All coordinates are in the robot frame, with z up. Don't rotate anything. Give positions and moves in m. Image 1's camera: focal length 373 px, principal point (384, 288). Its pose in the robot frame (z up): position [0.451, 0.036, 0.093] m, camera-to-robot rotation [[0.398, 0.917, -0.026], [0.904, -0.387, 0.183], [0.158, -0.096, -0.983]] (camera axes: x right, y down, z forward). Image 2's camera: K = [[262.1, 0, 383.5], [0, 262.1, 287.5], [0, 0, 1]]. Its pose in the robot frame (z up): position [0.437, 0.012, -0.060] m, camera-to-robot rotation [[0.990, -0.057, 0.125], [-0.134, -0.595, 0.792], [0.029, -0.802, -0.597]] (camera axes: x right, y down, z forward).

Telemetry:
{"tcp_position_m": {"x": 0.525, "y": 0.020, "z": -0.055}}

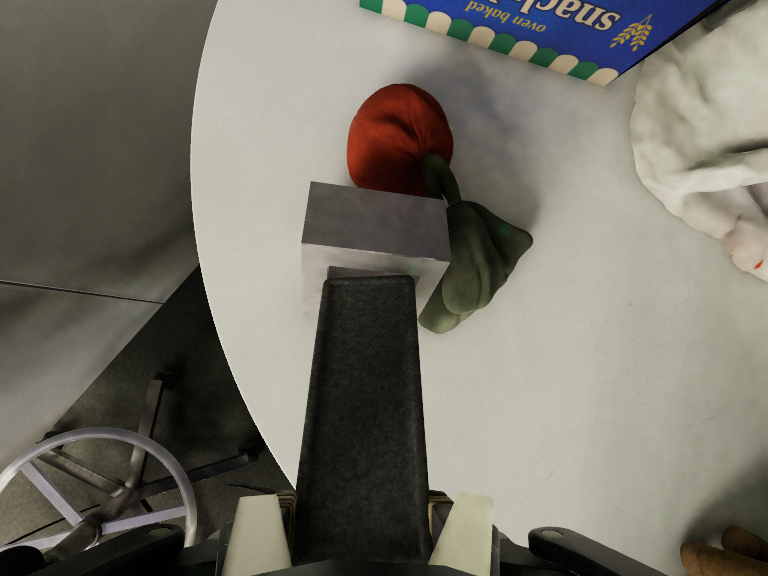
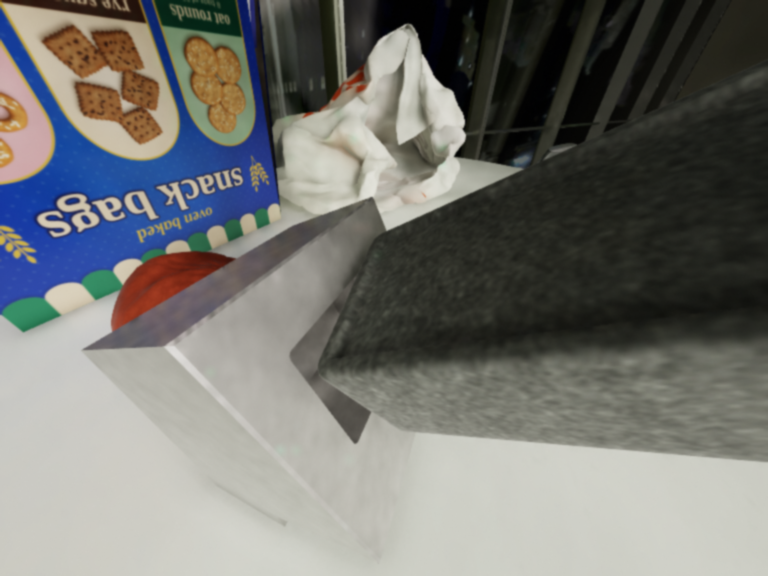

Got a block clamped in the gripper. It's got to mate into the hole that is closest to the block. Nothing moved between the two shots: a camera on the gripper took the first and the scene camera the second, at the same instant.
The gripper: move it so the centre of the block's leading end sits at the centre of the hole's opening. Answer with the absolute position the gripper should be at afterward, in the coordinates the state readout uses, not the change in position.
{"x": 0.521, "y": 0.022, "z": -0.061}
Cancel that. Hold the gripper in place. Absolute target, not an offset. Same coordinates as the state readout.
{"x": 0.525, "y": 0.020, "z": -0.055}
